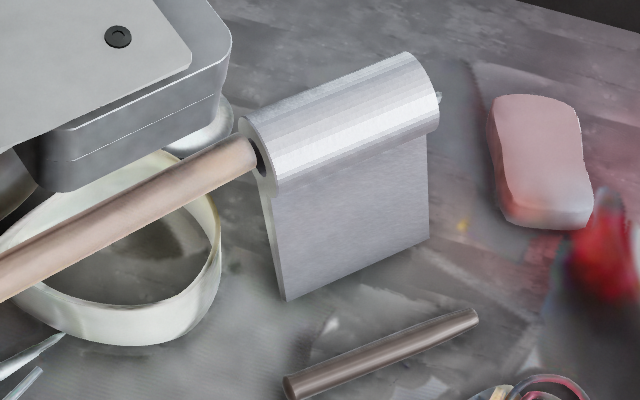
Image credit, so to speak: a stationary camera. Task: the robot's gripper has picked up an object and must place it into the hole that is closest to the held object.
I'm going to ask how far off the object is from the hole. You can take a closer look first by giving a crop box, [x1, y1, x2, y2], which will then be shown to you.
[60, 20, 310, 270]
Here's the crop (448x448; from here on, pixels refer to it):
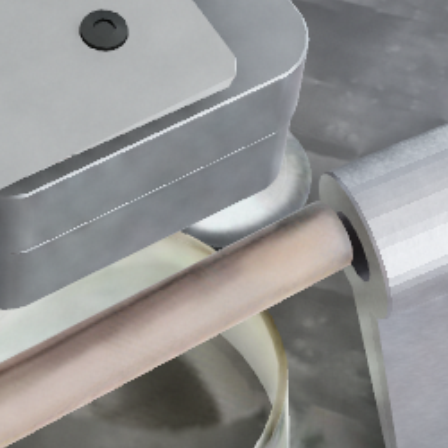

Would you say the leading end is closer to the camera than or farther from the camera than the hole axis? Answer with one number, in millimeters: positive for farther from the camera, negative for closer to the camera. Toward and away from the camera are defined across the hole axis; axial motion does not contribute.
-7.0

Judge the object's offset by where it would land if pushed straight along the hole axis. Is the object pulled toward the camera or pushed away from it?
pulled

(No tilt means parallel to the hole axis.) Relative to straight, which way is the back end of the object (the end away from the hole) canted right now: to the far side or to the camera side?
Camera side

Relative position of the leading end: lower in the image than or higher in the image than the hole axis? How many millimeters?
3.2 mm higher

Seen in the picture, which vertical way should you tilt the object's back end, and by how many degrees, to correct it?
Up, 5°

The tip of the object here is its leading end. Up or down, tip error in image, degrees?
Up 5°
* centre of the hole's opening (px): [352, 247]
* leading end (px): [331, 233]
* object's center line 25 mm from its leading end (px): [195, 304]
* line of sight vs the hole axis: 76°
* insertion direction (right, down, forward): [0.89, -0.38, 0.27]
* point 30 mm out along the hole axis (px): [177, 319]
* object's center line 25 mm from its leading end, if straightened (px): [182, 294]
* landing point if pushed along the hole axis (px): [355, 223]
